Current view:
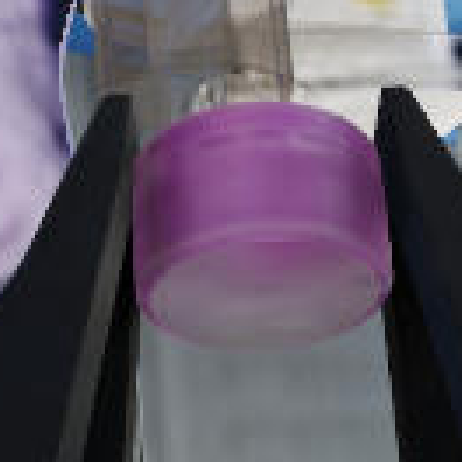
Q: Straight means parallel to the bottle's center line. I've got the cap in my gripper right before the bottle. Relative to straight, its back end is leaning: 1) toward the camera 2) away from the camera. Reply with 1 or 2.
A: 1
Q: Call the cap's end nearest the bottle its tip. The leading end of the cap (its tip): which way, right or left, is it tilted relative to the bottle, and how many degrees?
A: Right, 2°
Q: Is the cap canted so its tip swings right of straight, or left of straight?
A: Right
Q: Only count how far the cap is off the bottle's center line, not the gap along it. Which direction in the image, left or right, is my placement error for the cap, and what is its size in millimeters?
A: Right, 6.1 mm
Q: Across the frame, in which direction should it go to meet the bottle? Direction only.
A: left
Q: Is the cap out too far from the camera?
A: Yes
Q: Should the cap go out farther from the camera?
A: No
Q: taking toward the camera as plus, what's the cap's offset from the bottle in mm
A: -3.3 mm
